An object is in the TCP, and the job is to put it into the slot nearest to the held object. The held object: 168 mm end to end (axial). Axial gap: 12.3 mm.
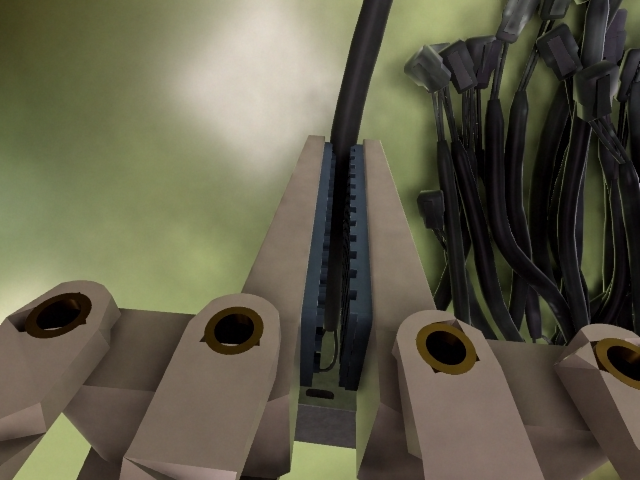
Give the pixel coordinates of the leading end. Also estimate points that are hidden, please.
(321, 371)
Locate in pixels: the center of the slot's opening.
(319, 393)
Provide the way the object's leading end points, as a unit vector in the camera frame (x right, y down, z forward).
[-0.10, 0.84, 0.53]
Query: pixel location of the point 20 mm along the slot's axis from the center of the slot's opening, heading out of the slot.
(326, 357)
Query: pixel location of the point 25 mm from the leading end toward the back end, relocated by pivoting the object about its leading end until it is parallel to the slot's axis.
(329, 321)
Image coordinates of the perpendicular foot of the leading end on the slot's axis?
(323, 372)
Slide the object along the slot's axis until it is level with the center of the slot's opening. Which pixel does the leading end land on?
(317, 393)
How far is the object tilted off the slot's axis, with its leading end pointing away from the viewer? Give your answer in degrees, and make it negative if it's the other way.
3
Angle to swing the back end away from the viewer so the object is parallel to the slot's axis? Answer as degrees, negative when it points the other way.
3
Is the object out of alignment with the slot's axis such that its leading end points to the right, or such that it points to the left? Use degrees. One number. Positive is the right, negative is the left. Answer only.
0
